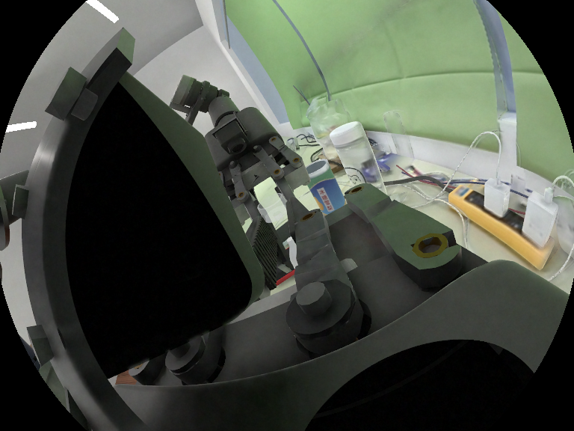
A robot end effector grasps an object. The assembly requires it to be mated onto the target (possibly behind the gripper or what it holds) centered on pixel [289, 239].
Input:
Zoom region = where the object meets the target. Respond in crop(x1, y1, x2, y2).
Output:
crop(240, 180, 340, 280)
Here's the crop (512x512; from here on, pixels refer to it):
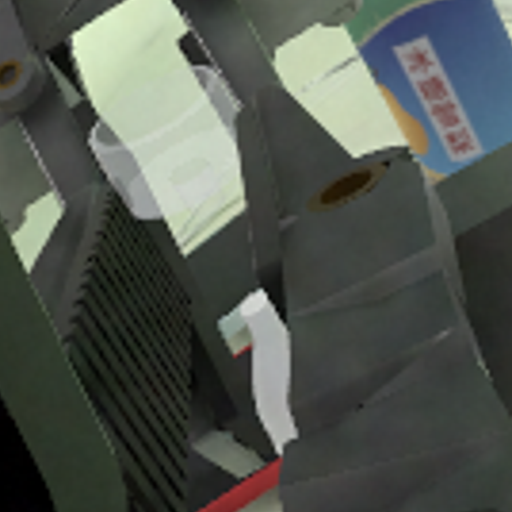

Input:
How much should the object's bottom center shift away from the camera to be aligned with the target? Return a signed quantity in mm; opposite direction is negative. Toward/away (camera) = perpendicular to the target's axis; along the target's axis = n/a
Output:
-6

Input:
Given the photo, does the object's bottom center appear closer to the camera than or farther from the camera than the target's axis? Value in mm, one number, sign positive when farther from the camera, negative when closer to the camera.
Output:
6

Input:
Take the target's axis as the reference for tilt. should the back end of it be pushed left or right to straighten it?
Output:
left

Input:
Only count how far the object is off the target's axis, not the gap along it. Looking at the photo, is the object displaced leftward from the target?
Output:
No

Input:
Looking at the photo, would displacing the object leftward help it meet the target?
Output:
Yes

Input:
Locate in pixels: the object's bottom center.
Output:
(208,205)

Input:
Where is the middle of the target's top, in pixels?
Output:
(253,303)

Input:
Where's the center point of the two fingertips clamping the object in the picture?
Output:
(211,210)

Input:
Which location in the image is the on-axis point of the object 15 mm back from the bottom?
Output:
(158,117)

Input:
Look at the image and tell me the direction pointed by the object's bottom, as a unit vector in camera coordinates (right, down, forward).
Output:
[0.43, 0.78, 0.46]

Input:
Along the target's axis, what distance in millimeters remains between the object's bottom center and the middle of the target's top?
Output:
13 mm

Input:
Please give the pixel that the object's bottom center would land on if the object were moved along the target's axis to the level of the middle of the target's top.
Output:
(255,274)

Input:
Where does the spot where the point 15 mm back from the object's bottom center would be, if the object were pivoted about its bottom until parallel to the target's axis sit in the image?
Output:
(152,120)
